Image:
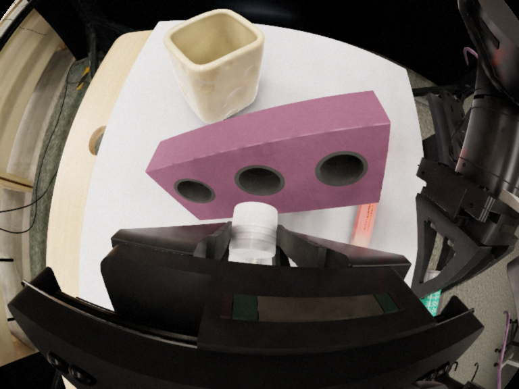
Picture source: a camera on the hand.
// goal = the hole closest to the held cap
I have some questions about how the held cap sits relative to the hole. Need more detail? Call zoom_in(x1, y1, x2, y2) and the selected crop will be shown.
zoom_in(210, 140, 360, 290)
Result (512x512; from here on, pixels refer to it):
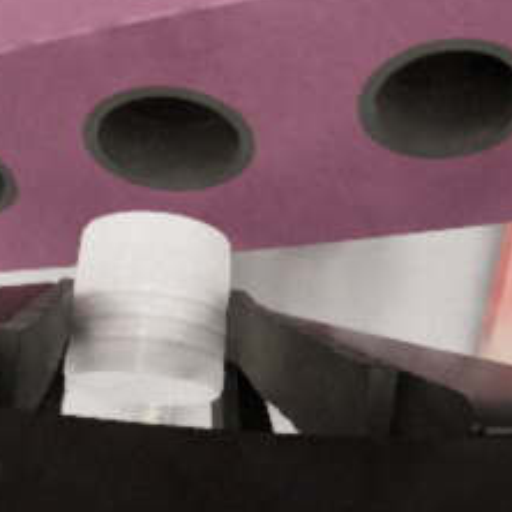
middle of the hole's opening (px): (168, 143)
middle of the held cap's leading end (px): (156, 243)
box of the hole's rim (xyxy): [97, 96, 240, 183]
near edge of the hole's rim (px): (174, 97)
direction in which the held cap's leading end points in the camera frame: [0.08, -0.88, 0.46]

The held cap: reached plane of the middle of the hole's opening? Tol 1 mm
no
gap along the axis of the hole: 20.5 mm
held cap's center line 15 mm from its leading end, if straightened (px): (146, 325)
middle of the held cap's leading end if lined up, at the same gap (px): (157, 241)
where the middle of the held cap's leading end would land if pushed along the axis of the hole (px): (167, 145)

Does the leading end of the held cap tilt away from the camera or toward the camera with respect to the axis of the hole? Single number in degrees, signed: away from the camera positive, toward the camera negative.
-6

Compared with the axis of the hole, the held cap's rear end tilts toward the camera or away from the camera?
away

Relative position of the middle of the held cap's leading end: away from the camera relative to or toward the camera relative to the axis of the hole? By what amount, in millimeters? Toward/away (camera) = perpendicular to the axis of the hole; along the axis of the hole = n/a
away, 0.8 mm
